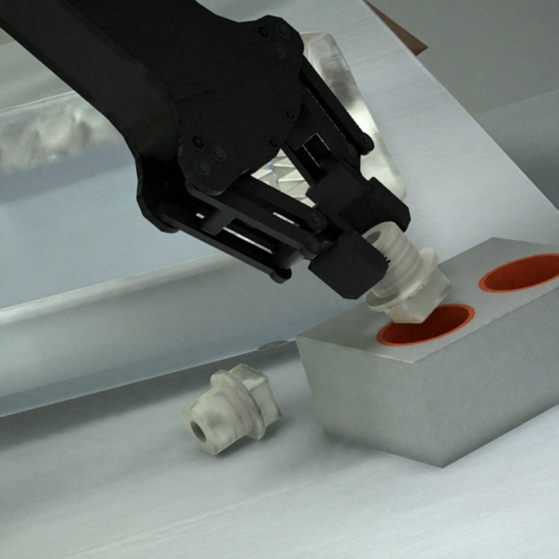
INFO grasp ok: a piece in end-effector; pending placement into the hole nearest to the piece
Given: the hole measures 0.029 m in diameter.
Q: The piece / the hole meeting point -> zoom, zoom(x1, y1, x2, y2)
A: zoom(340, 190, 520, 370)
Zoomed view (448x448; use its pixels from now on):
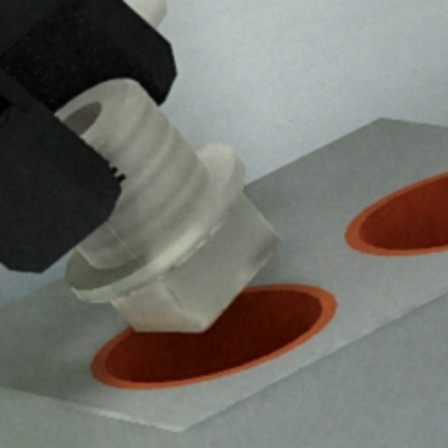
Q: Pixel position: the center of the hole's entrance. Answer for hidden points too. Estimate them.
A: [213, 335]
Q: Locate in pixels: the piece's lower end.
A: [210, 288]
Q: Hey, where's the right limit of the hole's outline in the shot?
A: [322, 304]
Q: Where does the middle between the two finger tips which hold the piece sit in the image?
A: [123, 186]
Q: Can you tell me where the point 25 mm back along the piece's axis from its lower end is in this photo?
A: [93, 148]
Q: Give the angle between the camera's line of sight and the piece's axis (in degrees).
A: 69°
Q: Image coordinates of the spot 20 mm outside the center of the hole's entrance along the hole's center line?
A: [172, 193]
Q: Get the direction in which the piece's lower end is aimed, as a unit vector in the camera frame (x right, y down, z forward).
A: [0.62, 0.72, 0.31]
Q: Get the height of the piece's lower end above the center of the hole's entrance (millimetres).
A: 6 mm
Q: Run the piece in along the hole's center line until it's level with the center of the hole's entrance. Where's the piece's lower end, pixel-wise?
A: [223, 331]
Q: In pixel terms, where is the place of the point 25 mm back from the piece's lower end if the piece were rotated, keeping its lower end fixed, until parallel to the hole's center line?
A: [159, 109]
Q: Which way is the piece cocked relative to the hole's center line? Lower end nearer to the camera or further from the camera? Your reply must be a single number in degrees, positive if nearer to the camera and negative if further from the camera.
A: -5
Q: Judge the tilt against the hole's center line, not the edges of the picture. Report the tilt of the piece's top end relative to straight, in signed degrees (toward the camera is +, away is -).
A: +5°
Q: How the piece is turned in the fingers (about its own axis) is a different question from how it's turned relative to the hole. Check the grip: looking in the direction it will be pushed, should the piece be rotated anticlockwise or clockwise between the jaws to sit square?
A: It should be rotated anticlockwise between the jaws.
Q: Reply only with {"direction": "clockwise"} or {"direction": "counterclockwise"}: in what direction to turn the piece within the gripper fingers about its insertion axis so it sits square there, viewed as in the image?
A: {"direction": "counterclockwise"}
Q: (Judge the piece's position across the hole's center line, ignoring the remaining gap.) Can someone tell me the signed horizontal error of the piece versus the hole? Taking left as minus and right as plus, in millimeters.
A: +1 mm
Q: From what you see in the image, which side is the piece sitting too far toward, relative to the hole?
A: The right
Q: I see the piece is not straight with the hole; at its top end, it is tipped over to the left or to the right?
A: It is tipped to the left.
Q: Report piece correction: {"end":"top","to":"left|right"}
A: {"end":"top","to":"right"}
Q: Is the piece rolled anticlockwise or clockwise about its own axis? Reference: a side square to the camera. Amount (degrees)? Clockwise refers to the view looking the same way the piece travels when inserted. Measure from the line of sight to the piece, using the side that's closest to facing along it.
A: Anticlockwise, 23°
